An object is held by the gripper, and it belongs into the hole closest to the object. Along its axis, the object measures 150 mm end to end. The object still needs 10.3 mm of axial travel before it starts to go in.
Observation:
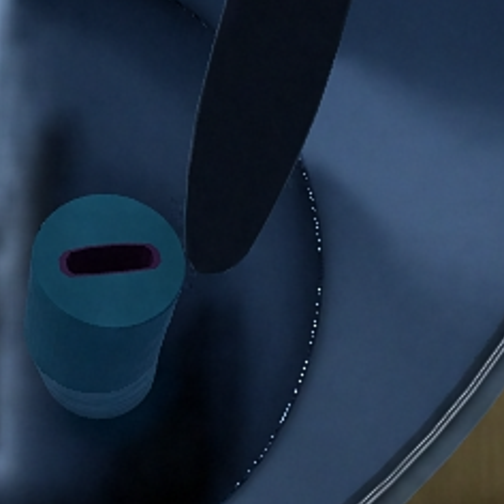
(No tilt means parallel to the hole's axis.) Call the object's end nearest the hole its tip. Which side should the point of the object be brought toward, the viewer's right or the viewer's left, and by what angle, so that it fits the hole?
The viewer's left, 3.1°

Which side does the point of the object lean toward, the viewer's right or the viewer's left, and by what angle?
The viewer's right, 3.1°
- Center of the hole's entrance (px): [110, 258]
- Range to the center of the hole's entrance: 16.1 cm
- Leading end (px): [213, 264]
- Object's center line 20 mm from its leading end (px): [239, 170]

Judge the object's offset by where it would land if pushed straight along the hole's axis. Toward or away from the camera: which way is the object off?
Toward the camera

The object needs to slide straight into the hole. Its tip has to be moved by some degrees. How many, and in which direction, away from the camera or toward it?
2.8 degrees, away from the camera.

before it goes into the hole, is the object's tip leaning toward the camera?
yes

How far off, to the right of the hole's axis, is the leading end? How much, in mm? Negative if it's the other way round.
13.0

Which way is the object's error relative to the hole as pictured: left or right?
Right
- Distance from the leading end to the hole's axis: 13.1 mm
